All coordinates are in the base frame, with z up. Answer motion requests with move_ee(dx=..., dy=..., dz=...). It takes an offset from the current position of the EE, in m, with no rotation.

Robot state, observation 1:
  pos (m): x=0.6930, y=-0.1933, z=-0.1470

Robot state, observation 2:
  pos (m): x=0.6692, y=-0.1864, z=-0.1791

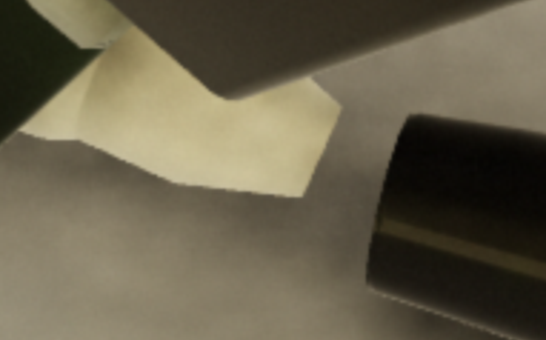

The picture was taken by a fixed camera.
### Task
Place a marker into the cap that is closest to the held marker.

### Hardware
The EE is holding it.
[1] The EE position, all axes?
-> x=0.6692, y=-0.1864, z=-0.1791

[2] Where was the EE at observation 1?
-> x=0.6930, y=-0.1933, z=-0.1470
